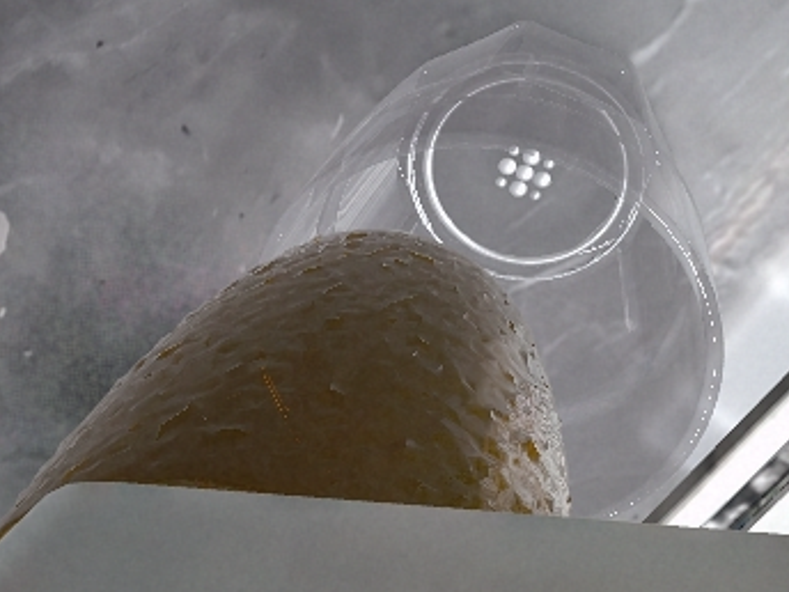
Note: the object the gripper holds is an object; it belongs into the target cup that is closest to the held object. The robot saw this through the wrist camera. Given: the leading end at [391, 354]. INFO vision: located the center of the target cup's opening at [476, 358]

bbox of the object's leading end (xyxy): [252, 225, 534, 469]
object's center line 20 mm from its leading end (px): [364, 423]
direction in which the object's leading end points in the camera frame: [0.21, -0.54, 0.81]
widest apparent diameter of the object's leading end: 289 px
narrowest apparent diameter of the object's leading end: 236 px
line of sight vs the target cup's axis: 33°
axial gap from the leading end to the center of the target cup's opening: 9.3 mm
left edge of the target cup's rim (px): [262, 291]
